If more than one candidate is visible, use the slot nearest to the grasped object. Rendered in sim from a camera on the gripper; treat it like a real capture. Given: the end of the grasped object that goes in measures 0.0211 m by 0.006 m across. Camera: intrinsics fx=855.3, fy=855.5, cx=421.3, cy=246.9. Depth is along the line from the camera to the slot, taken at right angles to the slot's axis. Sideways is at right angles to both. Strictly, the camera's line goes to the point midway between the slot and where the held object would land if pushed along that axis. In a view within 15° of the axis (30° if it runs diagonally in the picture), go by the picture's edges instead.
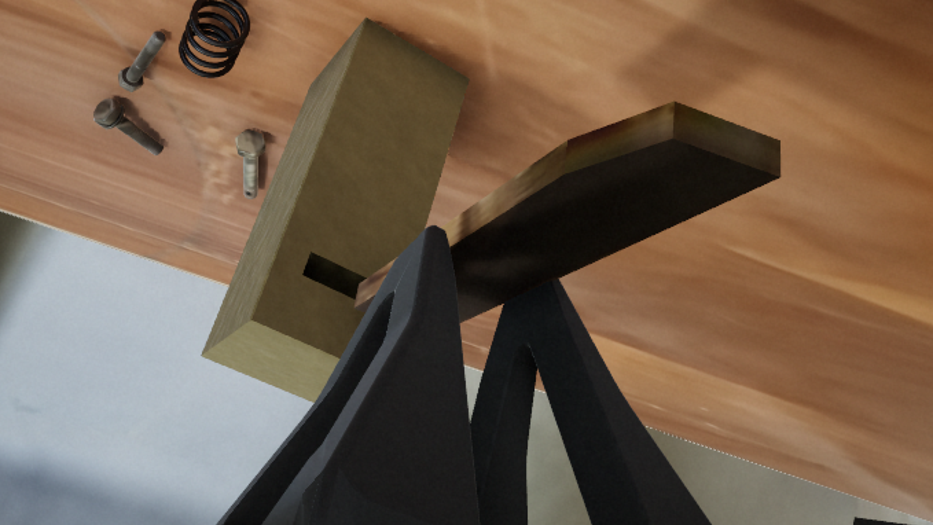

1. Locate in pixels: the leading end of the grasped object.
[395, 310]
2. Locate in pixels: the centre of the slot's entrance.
[345, 281]
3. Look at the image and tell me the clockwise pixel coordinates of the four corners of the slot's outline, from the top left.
[310, 251], [386, 287], [379, 310], [302, 275]
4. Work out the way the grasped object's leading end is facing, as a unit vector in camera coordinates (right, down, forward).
[-0.47, 0.31, 0.83]
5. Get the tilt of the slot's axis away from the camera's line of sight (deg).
29
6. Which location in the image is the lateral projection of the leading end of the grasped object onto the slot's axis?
[376, 261]
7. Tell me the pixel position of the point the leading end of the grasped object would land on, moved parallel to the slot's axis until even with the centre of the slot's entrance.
[363, 327]
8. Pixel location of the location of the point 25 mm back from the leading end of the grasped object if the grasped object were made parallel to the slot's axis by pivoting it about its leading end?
[450, 282]
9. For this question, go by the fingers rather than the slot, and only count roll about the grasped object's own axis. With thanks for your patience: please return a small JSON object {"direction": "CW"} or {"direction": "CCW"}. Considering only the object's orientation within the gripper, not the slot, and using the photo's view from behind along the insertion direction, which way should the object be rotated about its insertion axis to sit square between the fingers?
{"direction": "CW"}
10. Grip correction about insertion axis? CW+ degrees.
+6°
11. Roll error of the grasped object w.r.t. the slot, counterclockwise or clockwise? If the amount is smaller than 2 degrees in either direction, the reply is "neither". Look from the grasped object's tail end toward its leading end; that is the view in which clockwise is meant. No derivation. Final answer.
counterclockwise
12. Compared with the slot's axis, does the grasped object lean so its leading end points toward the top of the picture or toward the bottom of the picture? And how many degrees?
1 degree down
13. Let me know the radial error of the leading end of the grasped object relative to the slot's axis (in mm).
12.2
